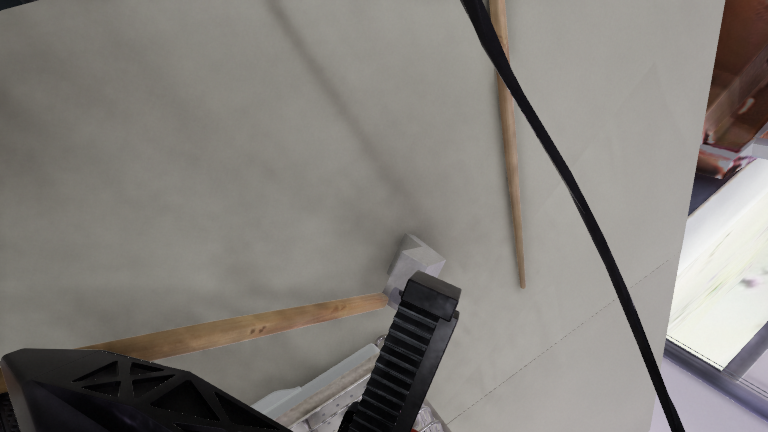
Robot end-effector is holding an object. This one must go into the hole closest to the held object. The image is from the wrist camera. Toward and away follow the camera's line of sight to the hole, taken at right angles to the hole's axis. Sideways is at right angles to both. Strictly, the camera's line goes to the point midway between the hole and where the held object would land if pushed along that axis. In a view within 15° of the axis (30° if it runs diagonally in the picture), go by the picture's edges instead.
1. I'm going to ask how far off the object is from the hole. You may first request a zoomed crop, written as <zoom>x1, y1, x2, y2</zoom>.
<zoom>330, 260, 430, 360</zoom>
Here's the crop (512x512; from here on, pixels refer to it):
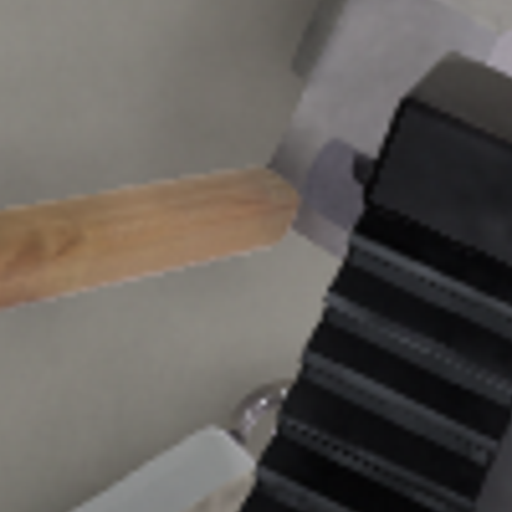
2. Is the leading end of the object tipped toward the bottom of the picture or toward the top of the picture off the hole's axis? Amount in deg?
down, 7°
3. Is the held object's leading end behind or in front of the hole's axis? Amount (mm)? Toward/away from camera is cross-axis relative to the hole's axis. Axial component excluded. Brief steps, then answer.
Leading end at (273, 203), hole at (344, 186)
Gap along the axis ≈ 1.1 mm
Pushed straight in, it lands at (277, 202)
Its miss has a component of 67.7 px away from the viewer
Scale that way ≈ 8.28 px/mm
Offset = 67.7 / 8.28 = 8.2 mm
Answer: behind, 8.2 mm
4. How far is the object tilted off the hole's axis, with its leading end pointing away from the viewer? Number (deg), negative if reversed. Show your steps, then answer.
Leading end at (273, 203)
30 mm back along its center line: (101, 238)
If it were straight, that would be at (143, 264)
The difference has a component of 30.3 px away from the viewer
At about 9.0 px/mm, that's 30.3 / 9.0 = 3.4 mm
Its rear end leans asin(3.4 / 30) = 7° that way, so its leading end points toward the viewer
Answer: -7
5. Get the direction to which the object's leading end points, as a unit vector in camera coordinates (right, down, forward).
[0.55, 0.06, 0.83]
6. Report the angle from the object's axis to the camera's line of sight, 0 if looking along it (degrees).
34°
